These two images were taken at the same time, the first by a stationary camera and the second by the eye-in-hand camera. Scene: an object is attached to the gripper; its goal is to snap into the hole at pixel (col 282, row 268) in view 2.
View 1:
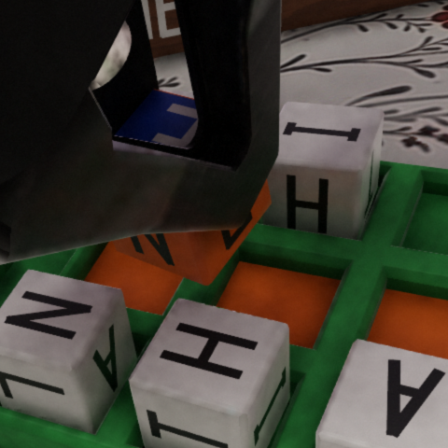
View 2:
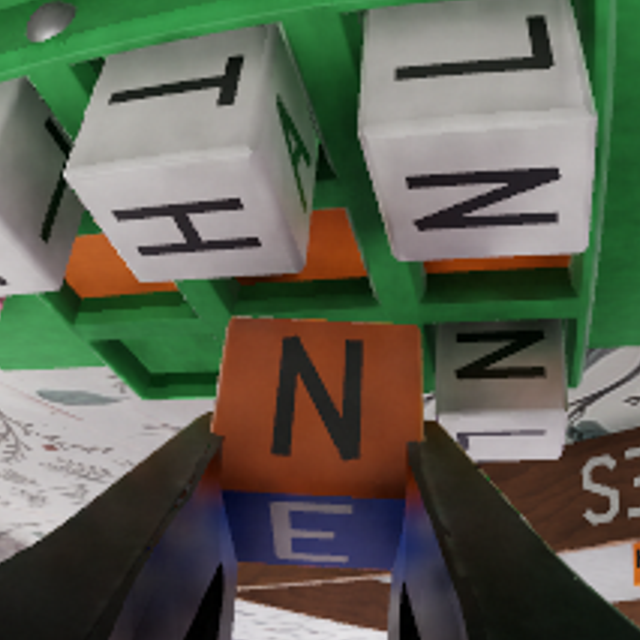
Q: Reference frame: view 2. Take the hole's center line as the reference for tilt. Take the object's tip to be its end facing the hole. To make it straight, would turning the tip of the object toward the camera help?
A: Yes
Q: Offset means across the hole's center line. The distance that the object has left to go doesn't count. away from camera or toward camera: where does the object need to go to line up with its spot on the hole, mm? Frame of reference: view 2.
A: away from camera, 12.5 mm
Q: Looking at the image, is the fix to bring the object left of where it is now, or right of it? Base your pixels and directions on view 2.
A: The fix is to bring it left.
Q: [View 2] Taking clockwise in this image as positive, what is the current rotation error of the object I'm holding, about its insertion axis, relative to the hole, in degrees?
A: +13°
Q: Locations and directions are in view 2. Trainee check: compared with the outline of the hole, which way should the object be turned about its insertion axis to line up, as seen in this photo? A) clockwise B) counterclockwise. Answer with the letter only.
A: B
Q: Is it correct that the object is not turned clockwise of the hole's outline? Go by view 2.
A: No
